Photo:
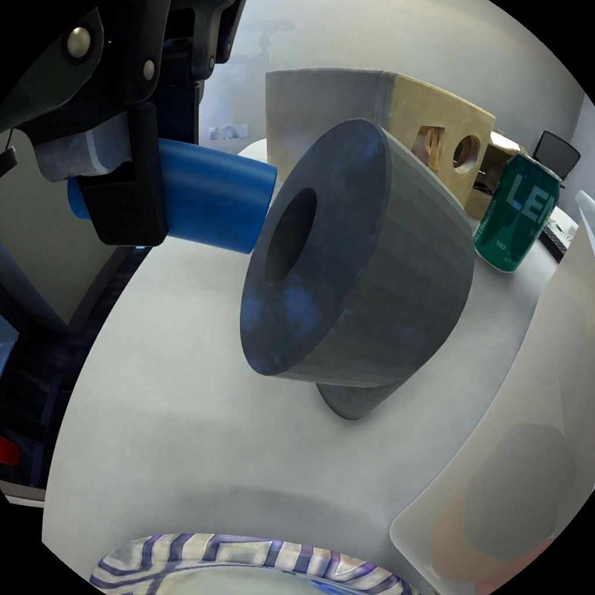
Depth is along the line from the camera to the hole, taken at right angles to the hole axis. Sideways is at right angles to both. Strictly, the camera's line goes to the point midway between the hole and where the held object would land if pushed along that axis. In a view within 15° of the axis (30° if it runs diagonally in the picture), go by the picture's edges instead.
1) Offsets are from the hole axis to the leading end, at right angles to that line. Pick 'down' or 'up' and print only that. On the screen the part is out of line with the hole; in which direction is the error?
up

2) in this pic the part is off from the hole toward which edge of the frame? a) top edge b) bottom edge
a

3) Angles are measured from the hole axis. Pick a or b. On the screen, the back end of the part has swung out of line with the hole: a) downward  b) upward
a

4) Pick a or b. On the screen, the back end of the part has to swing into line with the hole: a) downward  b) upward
b

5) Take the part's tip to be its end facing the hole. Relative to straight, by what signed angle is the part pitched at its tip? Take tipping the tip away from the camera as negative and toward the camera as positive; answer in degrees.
+3°

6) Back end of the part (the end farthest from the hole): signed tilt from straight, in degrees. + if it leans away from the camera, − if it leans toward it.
3°
